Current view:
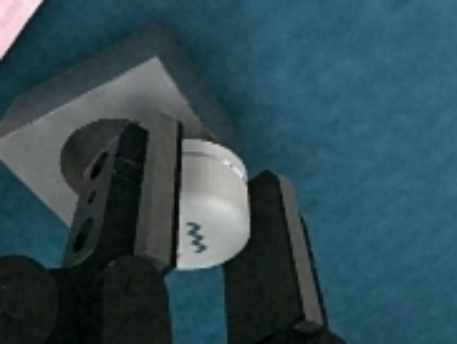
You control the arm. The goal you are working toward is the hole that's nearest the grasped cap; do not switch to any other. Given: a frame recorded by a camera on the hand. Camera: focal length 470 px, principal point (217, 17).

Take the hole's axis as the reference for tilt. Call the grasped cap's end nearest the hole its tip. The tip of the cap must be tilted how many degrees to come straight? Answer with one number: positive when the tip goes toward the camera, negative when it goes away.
-9.0°

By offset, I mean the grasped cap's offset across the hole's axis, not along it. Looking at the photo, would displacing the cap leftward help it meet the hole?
Yes

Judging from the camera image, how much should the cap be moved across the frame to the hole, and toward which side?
19 mm toward the left
